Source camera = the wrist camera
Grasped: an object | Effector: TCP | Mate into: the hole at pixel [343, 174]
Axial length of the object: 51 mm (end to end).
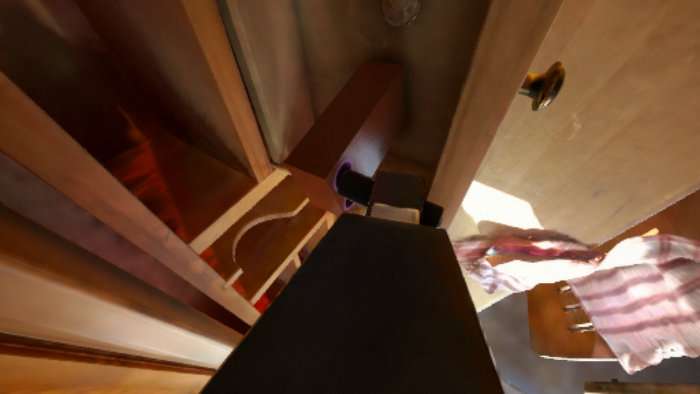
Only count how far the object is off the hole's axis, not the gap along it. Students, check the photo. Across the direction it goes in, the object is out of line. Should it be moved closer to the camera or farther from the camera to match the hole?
Farther

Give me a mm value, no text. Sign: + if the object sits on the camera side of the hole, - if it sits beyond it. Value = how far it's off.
8

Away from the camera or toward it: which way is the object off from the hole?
toward

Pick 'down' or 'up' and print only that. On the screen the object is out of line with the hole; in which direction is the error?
down

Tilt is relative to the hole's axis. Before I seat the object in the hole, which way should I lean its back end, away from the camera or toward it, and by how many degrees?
Toward the camera, by 5 degrees.
